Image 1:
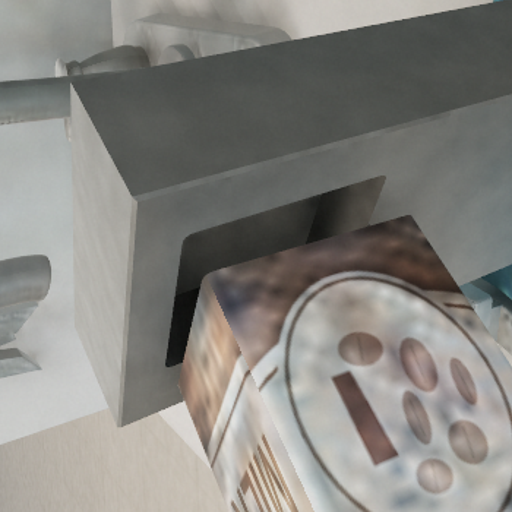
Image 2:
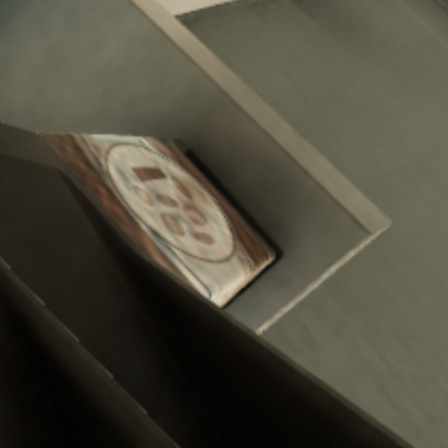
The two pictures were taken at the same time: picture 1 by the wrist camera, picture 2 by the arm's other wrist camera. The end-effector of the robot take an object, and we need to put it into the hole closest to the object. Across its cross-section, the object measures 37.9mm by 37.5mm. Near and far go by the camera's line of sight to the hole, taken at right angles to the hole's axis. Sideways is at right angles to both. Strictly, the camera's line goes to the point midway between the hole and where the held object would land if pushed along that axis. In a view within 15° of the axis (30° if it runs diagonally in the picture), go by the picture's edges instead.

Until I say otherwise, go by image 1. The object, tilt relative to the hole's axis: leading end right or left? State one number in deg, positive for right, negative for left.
4
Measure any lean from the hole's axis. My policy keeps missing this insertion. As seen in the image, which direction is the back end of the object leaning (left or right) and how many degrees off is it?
Left, 4 degrees
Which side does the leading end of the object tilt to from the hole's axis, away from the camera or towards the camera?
Towards
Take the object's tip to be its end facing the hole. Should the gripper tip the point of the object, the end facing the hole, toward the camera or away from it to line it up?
Away from it
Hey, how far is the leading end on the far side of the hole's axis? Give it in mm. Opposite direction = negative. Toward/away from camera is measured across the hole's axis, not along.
0
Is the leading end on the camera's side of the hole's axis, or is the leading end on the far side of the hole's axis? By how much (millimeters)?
0 mm
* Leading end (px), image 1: (290, 304)
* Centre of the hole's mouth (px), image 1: (272, 274)
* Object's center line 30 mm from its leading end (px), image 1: (375, 468)
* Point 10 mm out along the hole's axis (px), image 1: (301, 319)
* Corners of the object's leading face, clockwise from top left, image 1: (203, 274), (414, 212), (353, 325), (177, 388)
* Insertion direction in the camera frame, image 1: [-0.49, -0.68, 0.55]
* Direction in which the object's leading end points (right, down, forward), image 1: [-0.43, -0.73, 0.52]
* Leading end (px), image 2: (167, 242)
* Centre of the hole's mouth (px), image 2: (178, 240)
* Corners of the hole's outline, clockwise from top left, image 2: (178, 134), (286, 254), (179, 349), (94, 228)
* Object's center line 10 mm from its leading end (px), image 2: (149, 248)
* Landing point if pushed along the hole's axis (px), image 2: (179, 239)
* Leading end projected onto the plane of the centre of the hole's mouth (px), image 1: (272, 275)
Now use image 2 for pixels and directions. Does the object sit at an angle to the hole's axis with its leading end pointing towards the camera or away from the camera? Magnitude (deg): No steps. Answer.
Away, 5°
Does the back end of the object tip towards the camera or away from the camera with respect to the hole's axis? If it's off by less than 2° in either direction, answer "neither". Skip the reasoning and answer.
Towards
